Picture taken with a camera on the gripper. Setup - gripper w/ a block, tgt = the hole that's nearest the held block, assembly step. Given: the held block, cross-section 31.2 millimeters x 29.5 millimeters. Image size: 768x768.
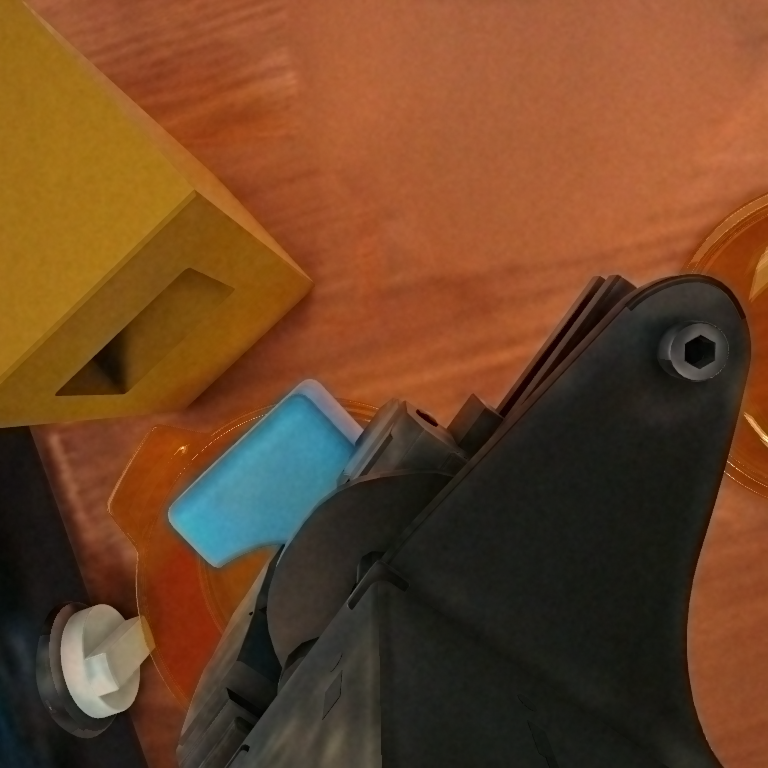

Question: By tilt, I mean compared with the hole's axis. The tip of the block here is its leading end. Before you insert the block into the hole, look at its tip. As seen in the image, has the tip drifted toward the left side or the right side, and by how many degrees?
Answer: The left side, 2 degrees
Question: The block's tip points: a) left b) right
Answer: a
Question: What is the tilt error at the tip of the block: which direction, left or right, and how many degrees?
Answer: Left, 2°
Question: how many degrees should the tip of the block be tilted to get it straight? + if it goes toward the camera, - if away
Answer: -8°
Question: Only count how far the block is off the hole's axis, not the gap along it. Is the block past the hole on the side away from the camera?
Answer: No
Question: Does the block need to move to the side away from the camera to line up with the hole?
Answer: Yes
